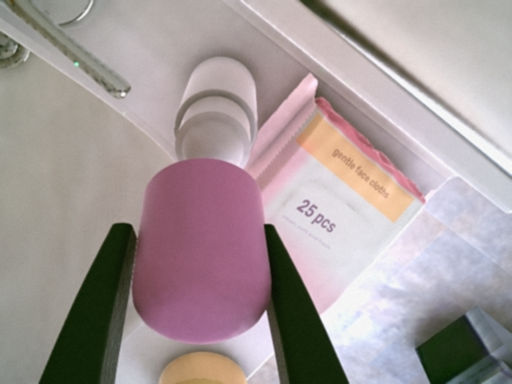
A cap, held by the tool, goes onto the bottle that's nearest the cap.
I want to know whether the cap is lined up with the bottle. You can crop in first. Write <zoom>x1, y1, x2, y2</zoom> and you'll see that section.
<zoom>100, 110, 310, 320</zoom>
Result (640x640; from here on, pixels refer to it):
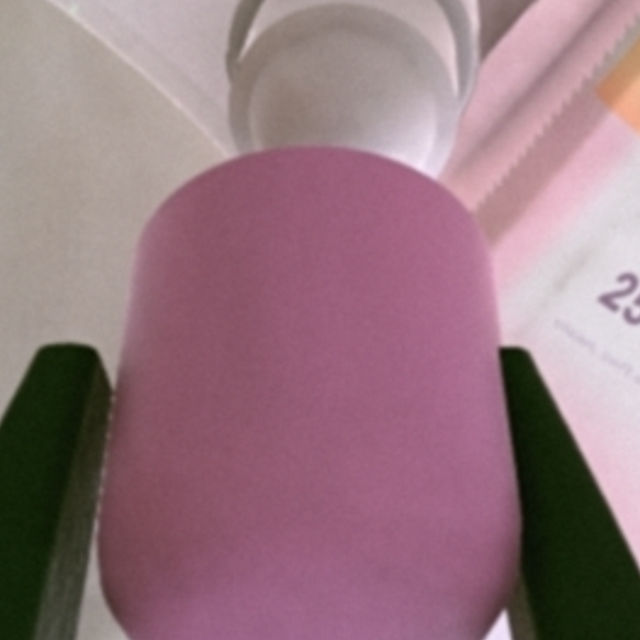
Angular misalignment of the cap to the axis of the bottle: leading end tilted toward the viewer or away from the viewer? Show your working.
If it were straight, the cap would be seen about 27° from end-on
It's seen about 43° from end-on
Its back end leans 43 - 27 = 16° away from the viewer, so its leading end points toward the viewer
Answer: toward
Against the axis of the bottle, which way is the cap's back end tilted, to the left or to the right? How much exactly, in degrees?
right, 6 deg
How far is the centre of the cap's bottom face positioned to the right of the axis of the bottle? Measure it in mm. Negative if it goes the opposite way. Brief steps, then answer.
Leading end at (314, 286), bottle at (338, 146)
Gap along the axis ≈ 38.0 mm
Pushed straight on, it lands at (336, 147)
Its miss has a component of 2.2 px to the left
Scale that way ≈ 8.02 px/mm
Offset = 2.2 / 8.02 = 0.3 mm
Answer: -0.3
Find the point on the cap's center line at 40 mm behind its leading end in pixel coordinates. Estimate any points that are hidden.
(311, 623)
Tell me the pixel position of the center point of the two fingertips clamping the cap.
(313, 410)
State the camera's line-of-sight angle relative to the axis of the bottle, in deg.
22 deg
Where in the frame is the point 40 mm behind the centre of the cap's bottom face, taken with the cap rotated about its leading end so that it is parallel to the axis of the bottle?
(278, 522)
